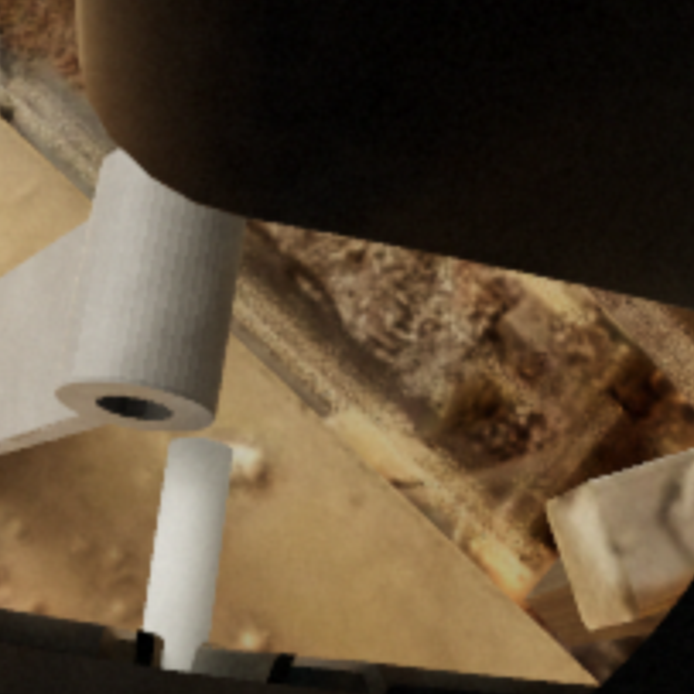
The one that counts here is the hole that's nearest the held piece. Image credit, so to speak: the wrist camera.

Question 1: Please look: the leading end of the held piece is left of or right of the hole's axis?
Right

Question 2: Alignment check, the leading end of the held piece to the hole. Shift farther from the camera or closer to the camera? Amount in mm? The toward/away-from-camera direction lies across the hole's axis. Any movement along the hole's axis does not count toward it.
Closer, 3.8 mm

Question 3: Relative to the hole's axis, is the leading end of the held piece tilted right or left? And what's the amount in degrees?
Left, 1°

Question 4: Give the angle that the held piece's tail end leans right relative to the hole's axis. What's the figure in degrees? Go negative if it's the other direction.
+1

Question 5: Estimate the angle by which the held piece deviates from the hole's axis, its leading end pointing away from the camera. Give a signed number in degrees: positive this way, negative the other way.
+3

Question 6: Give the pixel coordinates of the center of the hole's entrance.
(134, 408)

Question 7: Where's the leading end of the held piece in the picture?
(201, 447)

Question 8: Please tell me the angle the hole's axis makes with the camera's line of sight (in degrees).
75°

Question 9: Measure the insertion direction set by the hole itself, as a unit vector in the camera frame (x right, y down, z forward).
[0.13, -0.95, 0.29]

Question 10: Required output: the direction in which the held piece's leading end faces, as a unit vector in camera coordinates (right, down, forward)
[0.12, -0.94, 0.33]

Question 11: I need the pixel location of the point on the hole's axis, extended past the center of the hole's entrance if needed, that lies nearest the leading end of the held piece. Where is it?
(130, 428)

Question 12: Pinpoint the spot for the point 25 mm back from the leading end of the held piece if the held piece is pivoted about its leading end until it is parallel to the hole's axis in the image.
(170, 653)

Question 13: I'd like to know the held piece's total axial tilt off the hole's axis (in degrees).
3°
